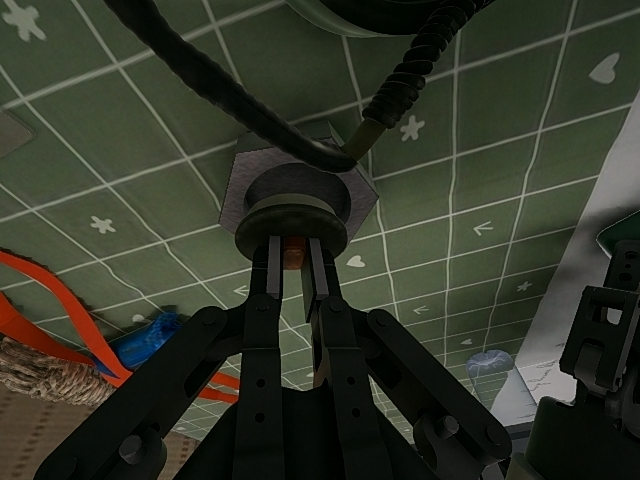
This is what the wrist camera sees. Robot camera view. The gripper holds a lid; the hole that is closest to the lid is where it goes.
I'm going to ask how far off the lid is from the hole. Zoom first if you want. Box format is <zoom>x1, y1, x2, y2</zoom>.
<zoom>180, 60, 430, 310</zoom>
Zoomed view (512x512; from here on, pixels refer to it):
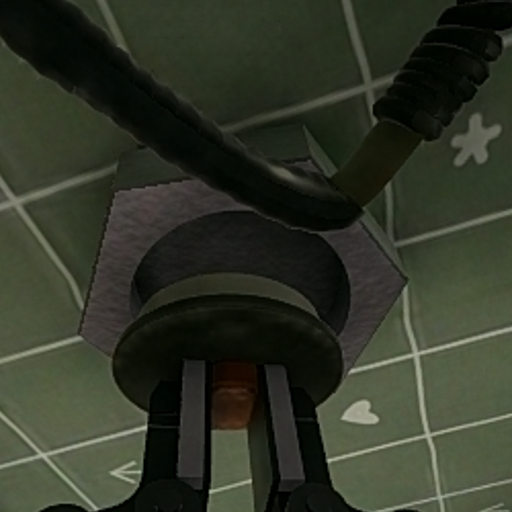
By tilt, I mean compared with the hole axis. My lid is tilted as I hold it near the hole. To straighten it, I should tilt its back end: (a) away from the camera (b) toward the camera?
b
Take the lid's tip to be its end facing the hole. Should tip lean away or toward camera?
away
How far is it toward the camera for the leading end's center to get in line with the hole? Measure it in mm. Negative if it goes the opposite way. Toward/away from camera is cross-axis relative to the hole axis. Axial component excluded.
+3
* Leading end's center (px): (229, 333)
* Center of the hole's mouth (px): (242, 309)
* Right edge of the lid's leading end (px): (320, 331)
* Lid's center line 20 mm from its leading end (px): (230, 397)
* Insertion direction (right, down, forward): [-0.10, -0.69, 0.72]
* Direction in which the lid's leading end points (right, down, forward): [-0.06, -0.84, 0.55]
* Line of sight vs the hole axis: 38 degrees
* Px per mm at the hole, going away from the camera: 2.9
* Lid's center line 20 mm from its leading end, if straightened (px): (232, 386)
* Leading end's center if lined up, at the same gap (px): (243, 324)
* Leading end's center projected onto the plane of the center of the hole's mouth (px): (229, 317)
